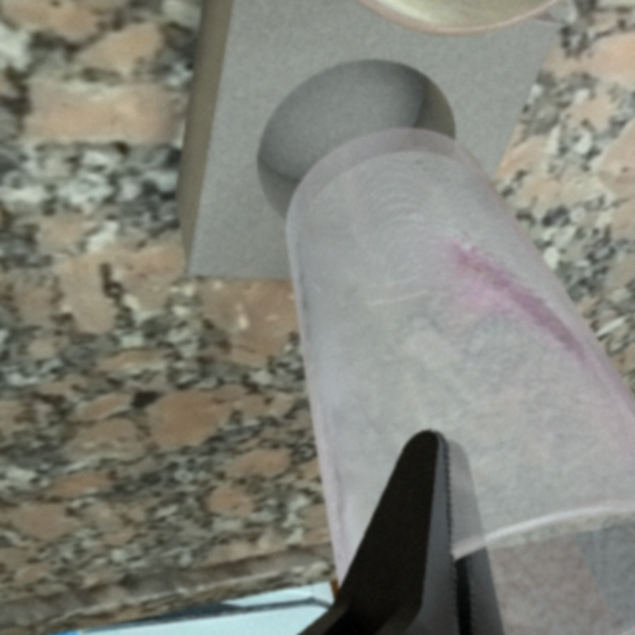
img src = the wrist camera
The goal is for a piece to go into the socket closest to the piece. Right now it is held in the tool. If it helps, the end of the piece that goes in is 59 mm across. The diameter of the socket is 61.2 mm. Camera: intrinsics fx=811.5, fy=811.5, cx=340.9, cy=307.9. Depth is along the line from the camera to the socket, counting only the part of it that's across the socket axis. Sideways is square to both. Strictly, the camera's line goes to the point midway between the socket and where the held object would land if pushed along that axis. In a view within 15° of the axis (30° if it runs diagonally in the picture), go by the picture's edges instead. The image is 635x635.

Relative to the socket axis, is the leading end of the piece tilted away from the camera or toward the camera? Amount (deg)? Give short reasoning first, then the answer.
If it were straight, the piece would be seen about 40° from end-on
It's seen about 41° from end-on
Its tail end leans 41 - 40 = 1° away from the camera, so its leading end points toward the camera
=> toward, 1 degree
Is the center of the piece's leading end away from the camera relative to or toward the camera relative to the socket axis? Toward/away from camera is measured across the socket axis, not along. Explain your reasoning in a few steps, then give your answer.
Leading end at [386, 212], socket at [358, 156]
Gap along the axis ≈ 32.6 mm
Pushed straight in, it lands at [356, 149]
Its miss has a component of 7.2 px toward the camera
Scale that way ≈ 2.78 px/mm
Offset = 7.2 / 2.78 = 2.6 mm
=> toward
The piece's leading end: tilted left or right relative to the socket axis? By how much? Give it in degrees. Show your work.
Leading end at [386, 212]
50 mm back along its center line: [437, 348]
If it were straight, that would be at [446, 341]
The difference has a component of 10.9 px left
At about 4.45 px/mm, that's 10.9 / 4.45 = 2.4 mm
Its tail end leans asin(2.4 / 50) = 3° that way, so its leading end points right
=> right, 3 degrees
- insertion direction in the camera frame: [-0.23, -0.66, 0.71]
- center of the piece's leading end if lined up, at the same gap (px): [388, 219]
